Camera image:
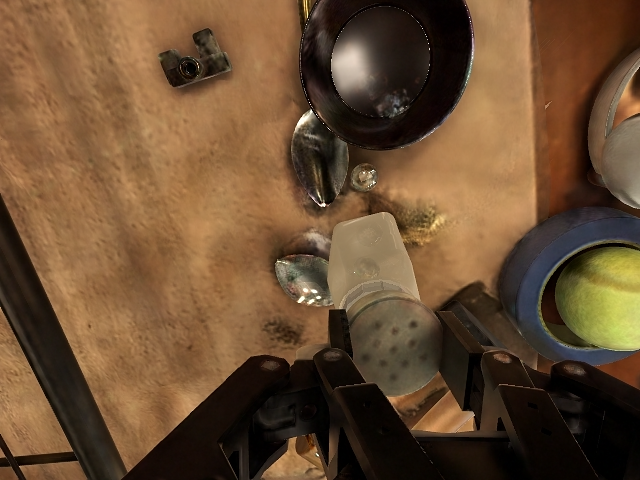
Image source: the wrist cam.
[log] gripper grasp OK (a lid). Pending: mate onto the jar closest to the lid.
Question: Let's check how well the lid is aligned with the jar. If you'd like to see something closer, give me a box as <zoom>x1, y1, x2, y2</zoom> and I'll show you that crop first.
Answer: <zoom>300, 260, 460, 420</zoom>
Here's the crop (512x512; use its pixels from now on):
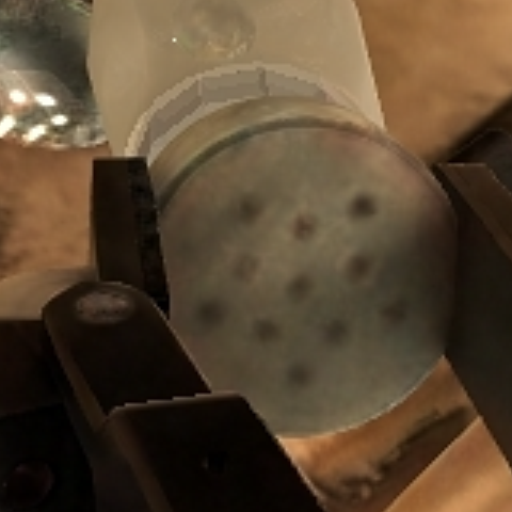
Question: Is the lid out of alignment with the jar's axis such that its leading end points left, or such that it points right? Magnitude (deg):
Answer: left, 7.5°
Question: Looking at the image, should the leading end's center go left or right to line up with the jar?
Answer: left
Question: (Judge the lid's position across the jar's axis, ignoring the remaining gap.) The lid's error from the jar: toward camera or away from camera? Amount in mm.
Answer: Toward camera, 2.5 mm.
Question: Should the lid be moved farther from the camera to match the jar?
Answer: Yes
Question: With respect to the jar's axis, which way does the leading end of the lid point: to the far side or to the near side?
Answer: far side
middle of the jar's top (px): (255, 204)
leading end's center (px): (276, 241)
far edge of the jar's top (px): (272, 306)
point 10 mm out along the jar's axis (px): (261, 244)
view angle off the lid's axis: 20.7°
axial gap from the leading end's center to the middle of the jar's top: 13.4 mm
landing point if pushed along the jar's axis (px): (267, 187)
